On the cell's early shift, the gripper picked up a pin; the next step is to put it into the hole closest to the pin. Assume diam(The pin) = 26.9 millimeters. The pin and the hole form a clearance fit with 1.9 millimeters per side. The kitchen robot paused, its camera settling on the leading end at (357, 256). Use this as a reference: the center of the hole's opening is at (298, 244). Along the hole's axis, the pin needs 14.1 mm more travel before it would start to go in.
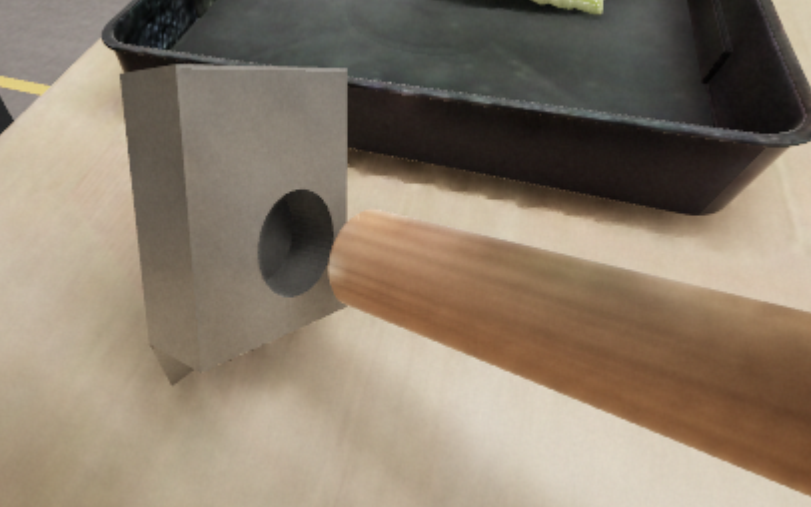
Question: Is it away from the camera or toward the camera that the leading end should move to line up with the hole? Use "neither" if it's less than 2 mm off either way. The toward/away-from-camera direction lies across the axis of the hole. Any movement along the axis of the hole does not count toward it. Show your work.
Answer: Leading end at (357, 256), hole at (298, 244)
Gap along the axis ≈ 14.1 mm
Pushed straight in, it lands at (317, 247)
Its miss has a component of 19.9 px away from the camera
Scale that way ≈ 2.28 px/mm
Offset = 19.9 / 2.28 = 8.7 mm
=> Toward

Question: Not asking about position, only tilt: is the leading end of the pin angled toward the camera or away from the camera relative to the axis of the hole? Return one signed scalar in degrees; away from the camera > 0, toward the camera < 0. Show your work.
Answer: If it were straight, the pin would be seen about 55° from end-on
It's seen about 56° from end-on
Its tail end leans 56 - 55 = 1° away from the camera, so its leading end points toward the camera
=> -1

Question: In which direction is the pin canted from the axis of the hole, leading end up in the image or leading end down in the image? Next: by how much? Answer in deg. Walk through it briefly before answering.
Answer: Leading end at (357, 256)
50 mm back along its center line: (553, 319)
If it were straight, that would be at (557, 299)
The difference has a component of 20.7 px down in the image
At about 4.9 px/mm, that's 20.7 / 4.9 = 4.2 mm
Its tail end leans asin(4.2 / 50) = 5° that way, so its leading end points up in the image
=> Up, 5°
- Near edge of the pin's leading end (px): (328, 249)
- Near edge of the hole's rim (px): (259, 235)
